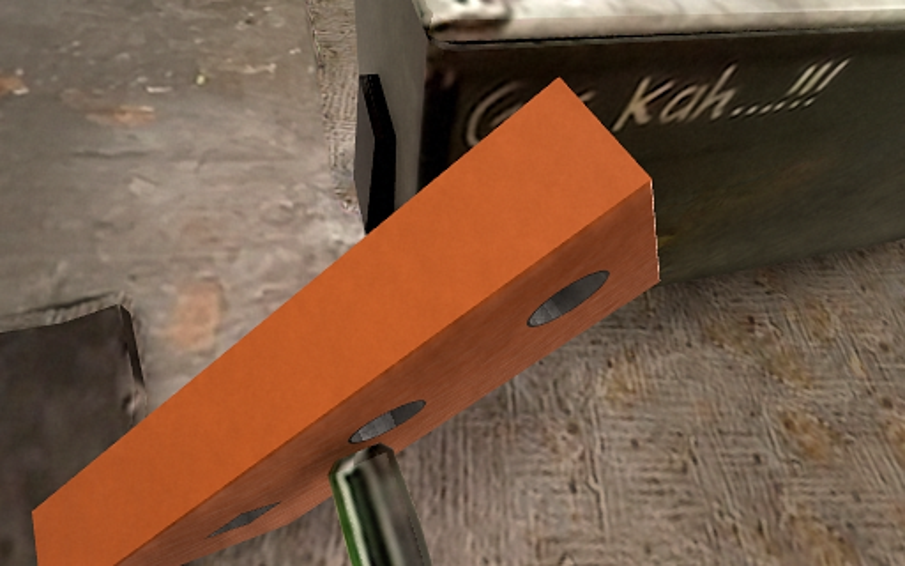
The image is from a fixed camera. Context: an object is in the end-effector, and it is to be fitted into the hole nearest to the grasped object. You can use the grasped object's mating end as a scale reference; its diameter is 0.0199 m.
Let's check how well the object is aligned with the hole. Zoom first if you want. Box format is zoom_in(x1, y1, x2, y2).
zoom_in(230, 316, 480, 566)
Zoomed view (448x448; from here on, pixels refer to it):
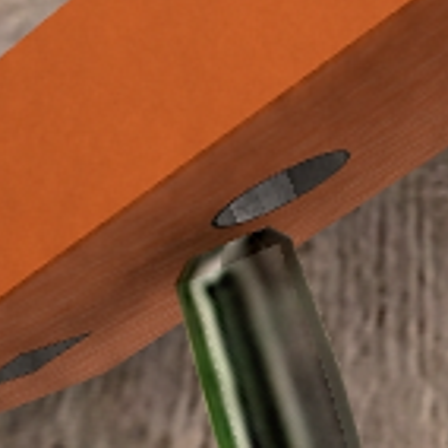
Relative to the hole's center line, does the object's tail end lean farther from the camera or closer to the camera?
farther
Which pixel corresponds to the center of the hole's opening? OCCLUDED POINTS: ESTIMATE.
(283,189)
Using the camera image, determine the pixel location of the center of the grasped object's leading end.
(228,242)
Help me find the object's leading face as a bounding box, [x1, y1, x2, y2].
[177, 222, 276, 263]
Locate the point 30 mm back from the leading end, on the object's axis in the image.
(289,435)
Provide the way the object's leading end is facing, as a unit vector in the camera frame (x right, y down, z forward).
[-0.37, -0.90, 0.24]
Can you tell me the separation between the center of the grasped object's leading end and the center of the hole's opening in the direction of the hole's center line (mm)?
3 mm
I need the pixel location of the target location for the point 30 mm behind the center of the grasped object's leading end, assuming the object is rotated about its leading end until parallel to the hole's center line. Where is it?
(306,432)
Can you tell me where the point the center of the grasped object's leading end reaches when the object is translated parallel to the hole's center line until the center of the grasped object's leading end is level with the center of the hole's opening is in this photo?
(219,222)
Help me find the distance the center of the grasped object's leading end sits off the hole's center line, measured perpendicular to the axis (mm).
11 mm
